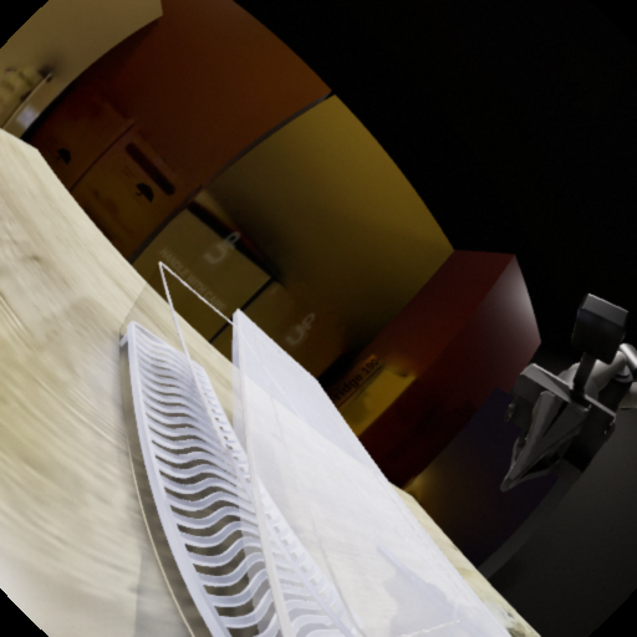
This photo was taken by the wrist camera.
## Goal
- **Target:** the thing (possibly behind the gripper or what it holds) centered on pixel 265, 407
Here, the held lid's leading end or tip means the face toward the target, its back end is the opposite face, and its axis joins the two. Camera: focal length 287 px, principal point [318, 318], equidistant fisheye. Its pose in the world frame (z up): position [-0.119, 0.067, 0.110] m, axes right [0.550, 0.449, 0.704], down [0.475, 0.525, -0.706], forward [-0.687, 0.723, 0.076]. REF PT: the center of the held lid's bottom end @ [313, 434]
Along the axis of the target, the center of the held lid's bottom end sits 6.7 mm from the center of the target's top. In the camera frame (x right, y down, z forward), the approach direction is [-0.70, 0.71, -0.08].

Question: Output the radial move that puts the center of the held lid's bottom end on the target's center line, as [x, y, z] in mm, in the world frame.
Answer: [-20.8, -19.0, 0.0]
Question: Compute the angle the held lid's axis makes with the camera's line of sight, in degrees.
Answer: 76
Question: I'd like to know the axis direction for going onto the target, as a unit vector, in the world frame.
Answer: [0.00, 0.00, -1.00]
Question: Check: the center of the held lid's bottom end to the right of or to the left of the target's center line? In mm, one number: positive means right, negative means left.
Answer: 27.8
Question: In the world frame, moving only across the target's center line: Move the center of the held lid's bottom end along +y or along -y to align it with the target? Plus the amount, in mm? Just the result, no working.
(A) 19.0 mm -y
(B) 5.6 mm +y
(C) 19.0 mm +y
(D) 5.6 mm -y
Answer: A
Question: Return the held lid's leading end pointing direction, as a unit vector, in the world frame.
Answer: [-0.01, 0.02, -1.00]
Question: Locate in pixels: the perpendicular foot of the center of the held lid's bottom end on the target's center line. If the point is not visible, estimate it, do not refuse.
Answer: [274, 398]
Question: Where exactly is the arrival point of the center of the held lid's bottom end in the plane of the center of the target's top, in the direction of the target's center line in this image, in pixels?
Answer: [304, 443]
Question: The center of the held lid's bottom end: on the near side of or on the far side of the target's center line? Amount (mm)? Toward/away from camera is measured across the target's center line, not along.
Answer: Hard to tell from this view: somewhere between 3.0 mm to the far side and 13.0 mm to the far side. I'd look again from closer, or from another side.
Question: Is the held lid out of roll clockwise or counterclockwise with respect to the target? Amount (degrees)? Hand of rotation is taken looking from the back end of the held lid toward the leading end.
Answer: 26° clockwise
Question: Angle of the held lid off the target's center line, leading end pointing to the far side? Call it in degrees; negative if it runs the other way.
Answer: 2
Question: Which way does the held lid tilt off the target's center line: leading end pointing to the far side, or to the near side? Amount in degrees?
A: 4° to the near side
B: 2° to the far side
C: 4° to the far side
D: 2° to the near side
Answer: B
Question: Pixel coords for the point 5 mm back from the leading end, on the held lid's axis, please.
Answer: [319, 428]
